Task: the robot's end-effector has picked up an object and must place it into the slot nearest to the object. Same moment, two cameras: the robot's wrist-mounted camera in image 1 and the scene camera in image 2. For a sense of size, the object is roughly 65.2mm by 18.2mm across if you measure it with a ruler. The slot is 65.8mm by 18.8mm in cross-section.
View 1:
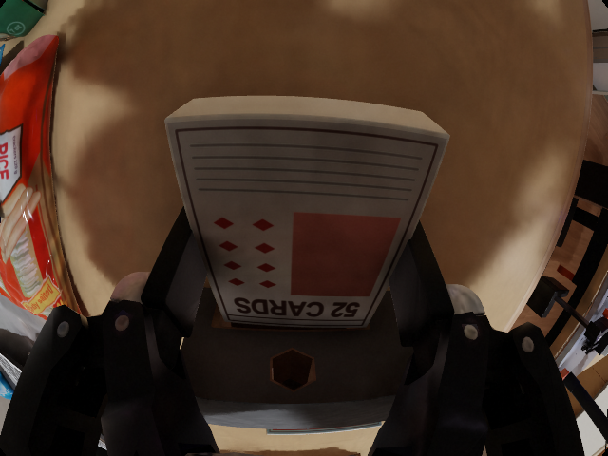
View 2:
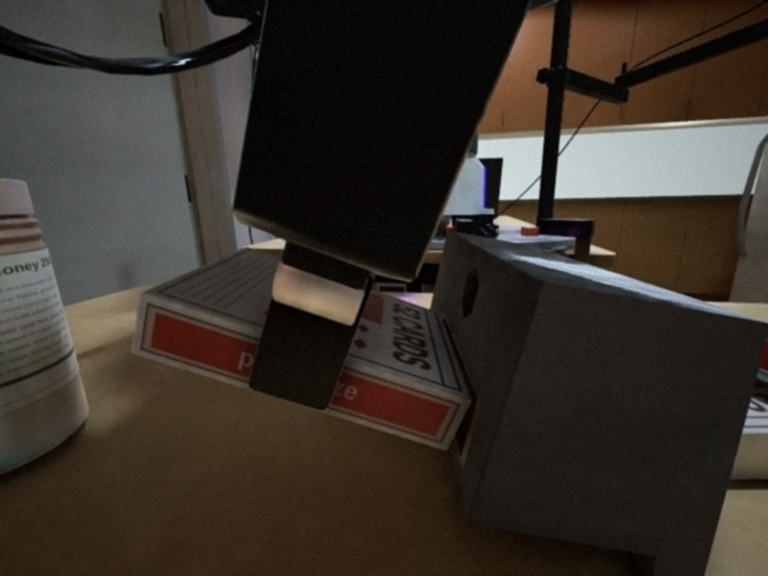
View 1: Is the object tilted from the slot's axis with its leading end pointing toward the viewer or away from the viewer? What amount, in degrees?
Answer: 9.3 deg away
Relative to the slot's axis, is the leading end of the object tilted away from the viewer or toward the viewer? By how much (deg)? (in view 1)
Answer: 9.3 deg away
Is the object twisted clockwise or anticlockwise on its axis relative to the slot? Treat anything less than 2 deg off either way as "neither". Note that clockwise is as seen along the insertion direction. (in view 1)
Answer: Clockwise
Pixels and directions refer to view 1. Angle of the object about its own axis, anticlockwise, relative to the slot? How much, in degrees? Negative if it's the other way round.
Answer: -2.8
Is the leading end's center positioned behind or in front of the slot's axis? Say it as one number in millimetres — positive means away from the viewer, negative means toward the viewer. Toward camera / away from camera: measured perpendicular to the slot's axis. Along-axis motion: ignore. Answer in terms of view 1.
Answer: 0
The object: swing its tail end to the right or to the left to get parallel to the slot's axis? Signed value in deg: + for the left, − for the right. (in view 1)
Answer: -0.7
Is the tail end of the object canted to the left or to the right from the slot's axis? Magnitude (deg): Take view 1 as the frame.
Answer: 0.7 deg left
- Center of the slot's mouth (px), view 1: (291, 313)
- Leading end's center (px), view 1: (296, 310)
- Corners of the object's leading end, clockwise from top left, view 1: (230, 289), (362, 295), (367, 327), (223, 322)
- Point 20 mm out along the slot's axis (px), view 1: (293, 283)
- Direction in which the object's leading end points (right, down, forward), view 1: [-0.05, 0.74, 0.67]
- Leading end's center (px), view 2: (443, 366)
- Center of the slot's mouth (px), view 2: (450, 370)
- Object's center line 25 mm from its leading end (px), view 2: (378, 345)
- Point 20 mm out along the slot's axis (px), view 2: (395, 360)
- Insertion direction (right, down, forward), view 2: [0.98, 0.18, 0.01]
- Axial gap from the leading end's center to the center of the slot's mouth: 2 mm
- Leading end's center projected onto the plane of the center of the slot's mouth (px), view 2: (449, 367)
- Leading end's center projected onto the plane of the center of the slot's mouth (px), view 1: (295, 313)
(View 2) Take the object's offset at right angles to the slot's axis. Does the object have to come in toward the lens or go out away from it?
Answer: in
